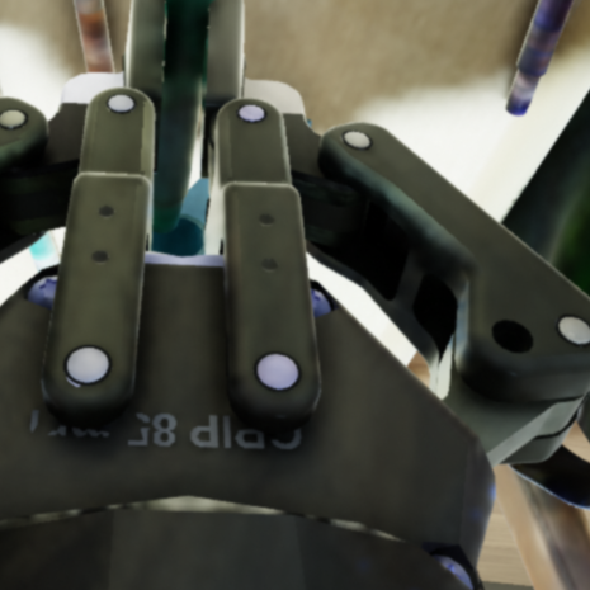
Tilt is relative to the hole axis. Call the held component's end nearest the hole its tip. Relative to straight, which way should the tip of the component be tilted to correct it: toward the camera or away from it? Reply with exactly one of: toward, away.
toward
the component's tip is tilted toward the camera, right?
no
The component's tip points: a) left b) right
a
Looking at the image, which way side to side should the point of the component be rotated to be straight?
Right
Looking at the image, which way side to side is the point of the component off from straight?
Left
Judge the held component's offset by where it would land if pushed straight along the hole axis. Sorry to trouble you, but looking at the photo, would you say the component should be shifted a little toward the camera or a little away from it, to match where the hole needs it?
toward
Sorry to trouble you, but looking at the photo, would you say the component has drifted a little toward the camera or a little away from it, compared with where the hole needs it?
away
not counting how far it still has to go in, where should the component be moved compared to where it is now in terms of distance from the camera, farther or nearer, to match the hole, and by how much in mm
nearer, 4.1 mm
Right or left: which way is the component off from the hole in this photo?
It's off to the left.
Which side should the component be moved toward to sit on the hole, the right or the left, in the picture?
right
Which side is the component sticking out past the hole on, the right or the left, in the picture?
left
